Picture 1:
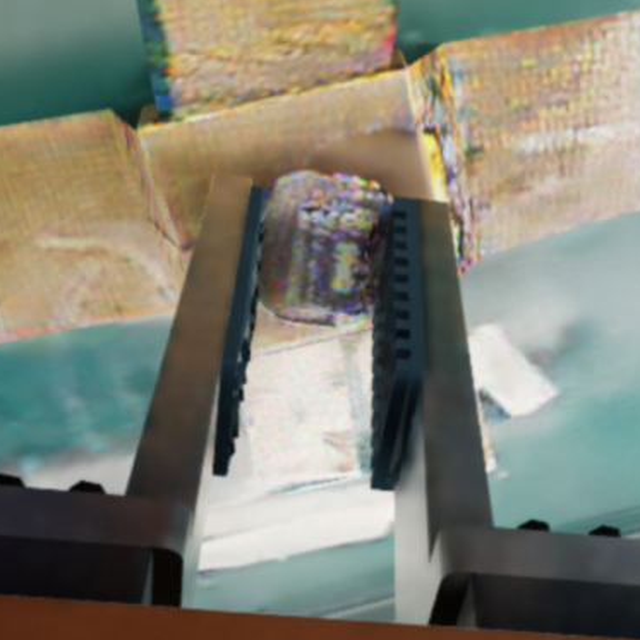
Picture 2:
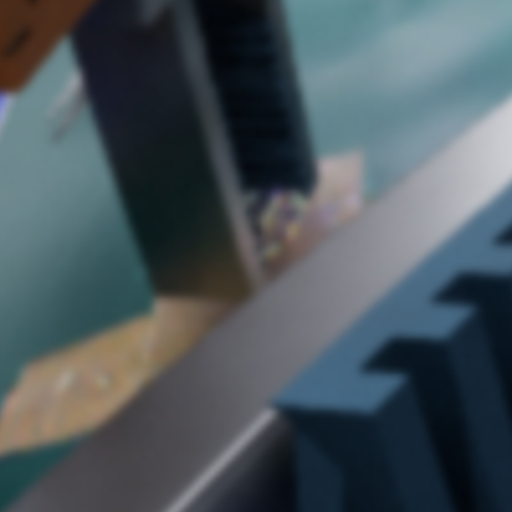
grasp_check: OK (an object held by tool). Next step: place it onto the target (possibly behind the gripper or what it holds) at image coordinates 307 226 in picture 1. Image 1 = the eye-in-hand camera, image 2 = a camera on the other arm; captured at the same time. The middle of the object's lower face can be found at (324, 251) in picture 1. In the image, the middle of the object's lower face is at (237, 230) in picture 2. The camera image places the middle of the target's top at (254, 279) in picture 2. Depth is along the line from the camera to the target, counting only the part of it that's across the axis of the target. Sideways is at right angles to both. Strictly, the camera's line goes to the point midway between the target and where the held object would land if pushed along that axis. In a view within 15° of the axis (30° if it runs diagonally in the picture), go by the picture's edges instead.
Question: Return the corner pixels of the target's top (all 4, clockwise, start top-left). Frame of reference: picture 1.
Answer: (131, 127), (410, 63), (460, 313), (217, 370)

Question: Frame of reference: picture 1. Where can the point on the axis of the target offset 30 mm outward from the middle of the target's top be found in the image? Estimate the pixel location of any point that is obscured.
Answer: (316, 316)

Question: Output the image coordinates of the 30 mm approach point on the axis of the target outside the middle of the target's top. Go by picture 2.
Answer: (199, 147)

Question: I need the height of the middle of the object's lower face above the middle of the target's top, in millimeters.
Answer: 10.0

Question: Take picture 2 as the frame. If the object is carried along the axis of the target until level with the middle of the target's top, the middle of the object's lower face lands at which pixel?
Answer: (255, 273)

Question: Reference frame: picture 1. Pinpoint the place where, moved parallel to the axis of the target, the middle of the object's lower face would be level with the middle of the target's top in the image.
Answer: (321, 224)

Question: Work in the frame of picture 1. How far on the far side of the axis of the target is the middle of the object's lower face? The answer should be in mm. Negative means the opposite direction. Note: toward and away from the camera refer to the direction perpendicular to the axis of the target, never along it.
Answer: -0.2

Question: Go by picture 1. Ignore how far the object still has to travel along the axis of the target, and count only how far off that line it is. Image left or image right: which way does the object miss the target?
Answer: Image right

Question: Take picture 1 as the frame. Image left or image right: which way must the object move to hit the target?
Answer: Image left

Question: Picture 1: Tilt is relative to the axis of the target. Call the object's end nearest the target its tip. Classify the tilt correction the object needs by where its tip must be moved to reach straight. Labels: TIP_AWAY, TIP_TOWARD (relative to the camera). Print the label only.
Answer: TIP_AWAY

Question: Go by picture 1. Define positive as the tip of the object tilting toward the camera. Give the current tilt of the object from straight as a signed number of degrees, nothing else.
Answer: 2

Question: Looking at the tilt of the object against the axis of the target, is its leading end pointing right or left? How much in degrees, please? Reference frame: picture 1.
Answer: 5° right

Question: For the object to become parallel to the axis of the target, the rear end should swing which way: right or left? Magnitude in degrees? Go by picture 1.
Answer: 5° right

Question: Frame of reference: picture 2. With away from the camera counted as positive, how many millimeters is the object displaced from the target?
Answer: 2.3 mm

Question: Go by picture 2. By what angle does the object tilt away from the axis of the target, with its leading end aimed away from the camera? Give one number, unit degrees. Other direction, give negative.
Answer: 5
